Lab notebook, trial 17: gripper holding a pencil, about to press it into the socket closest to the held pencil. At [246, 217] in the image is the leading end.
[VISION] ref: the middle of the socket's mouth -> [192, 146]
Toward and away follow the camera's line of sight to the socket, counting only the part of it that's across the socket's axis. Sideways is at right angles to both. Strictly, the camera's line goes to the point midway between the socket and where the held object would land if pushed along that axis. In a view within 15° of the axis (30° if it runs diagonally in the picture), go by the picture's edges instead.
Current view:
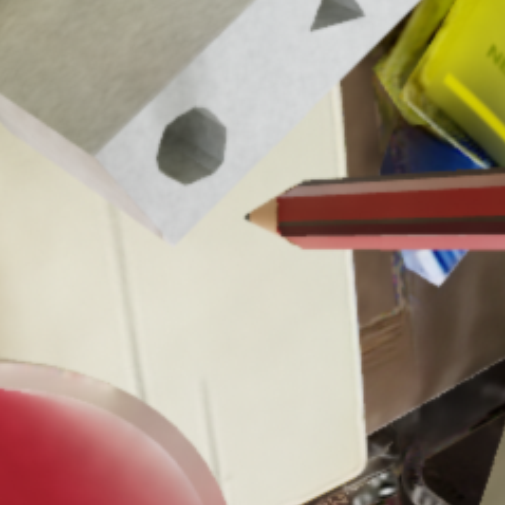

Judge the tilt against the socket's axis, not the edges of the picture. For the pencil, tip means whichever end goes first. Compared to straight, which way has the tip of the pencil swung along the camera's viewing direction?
Away from the camera
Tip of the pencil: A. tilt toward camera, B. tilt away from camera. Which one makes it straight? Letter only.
A
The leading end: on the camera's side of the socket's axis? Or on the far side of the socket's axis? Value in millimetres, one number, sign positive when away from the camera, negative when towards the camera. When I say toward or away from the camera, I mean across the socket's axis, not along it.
-0.3
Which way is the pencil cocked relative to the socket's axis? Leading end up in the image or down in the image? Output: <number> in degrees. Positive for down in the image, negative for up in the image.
15
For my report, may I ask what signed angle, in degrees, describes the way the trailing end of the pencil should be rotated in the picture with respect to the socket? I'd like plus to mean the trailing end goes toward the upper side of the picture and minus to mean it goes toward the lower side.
-15°
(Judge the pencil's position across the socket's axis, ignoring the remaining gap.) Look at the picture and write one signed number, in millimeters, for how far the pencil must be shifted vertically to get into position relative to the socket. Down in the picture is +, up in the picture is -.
-4.0 mm
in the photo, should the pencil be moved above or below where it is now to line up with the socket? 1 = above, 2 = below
1
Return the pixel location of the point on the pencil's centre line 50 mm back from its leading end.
[466, 210]
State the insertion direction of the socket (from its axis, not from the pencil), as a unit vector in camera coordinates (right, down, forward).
[-0.67, -0.39, 0.63]
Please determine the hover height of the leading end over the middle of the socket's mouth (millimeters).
17.3 mm
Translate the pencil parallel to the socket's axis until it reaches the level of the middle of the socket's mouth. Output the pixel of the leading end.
[174, 171]
